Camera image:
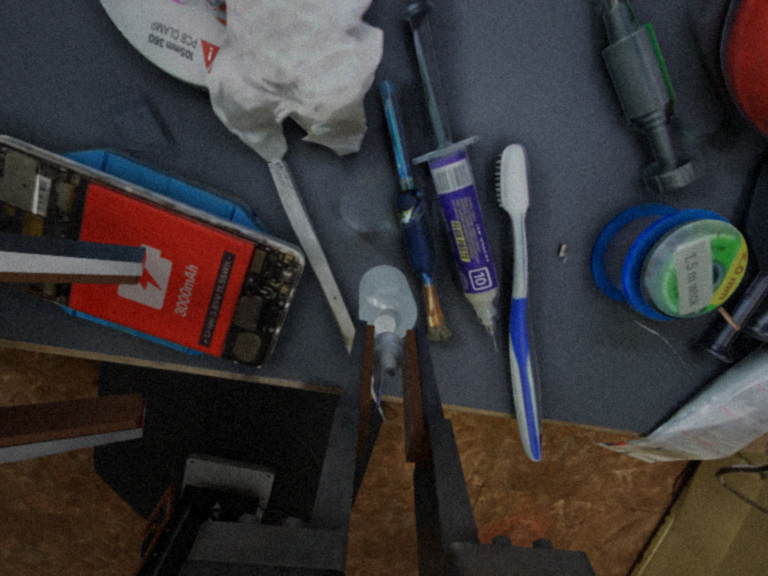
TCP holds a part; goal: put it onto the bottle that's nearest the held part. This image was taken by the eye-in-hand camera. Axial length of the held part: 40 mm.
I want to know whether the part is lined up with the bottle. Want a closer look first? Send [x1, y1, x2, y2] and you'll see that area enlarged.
[340, 310, 450, 420]
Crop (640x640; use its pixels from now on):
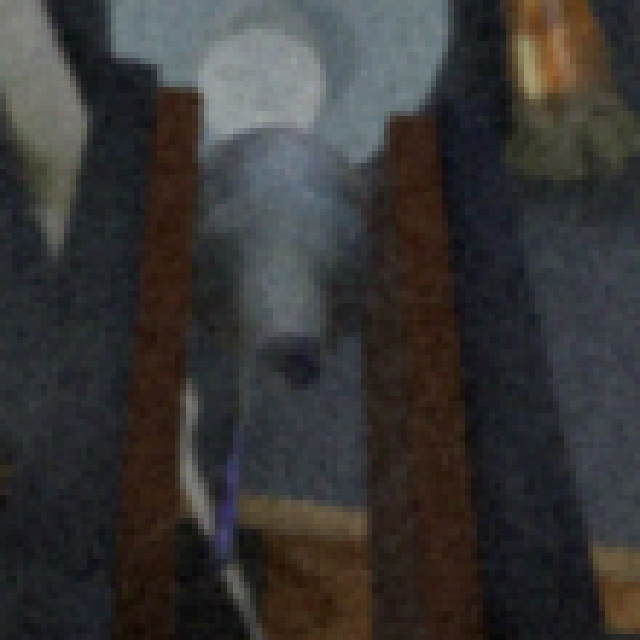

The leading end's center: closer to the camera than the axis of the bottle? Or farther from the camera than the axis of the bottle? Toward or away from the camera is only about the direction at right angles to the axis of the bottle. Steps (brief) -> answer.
Leading end at x=273, y=211, bottle at x=259, y=89
Gap along the axis ≈ 13.1 mm
Pushed straight on, it lands at x=264, y=129
Its miss has a component of 39.9 px farther from the camera
Scale that way ≈ 12.22 px/mm
Offset = 39.9 / 12.22 = 3.3 mm
Final answer: Farther

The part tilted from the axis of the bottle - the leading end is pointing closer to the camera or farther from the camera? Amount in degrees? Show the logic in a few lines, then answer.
Leading end at x=273, y=211
30 mm back along its center line: x=295, y=459
If it were straight, that would be at x=302, y=465
The difference has a component of 6.3 px closer to the camera
At about 15.4 px/mm, that's 6.3 / 15.4 = 0.4 mm
Its back end leans asin(0.4 / 30) = 1° that way, so its leading end points farther from the camera
Final answer: 1° farther
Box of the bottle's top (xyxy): [194, 29, 324, 148]
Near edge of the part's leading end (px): x=264, y=126
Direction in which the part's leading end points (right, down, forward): [-0.03, -0.31, 0.95]
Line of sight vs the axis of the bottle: 25°
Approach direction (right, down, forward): [-0.05, -0.32, 0.95]
